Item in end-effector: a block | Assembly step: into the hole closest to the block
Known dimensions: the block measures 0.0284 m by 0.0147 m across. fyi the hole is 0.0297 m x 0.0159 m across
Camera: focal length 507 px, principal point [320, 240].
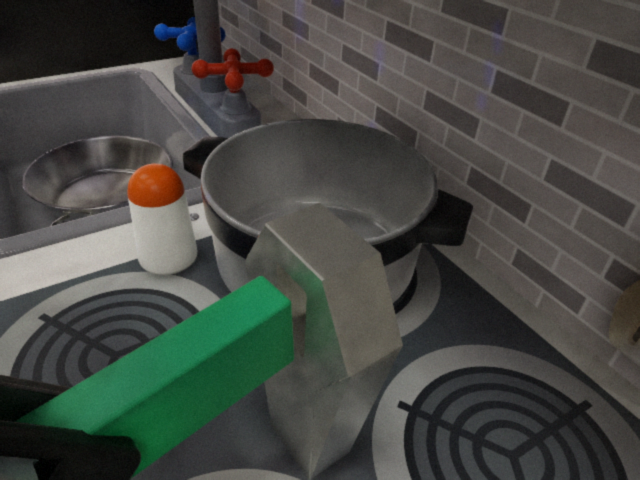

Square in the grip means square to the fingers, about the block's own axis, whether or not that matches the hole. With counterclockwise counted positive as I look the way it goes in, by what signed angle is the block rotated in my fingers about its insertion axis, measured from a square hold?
-9°
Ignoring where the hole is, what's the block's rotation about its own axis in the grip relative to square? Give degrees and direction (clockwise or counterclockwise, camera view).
9° clockwise
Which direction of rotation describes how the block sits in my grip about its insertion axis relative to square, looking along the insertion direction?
Clockwise
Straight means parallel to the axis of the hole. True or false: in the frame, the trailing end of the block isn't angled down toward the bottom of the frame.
False
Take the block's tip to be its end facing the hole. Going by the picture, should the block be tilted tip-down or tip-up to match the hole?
tip-down
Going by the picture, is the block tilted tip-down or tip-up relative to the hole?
tip-up
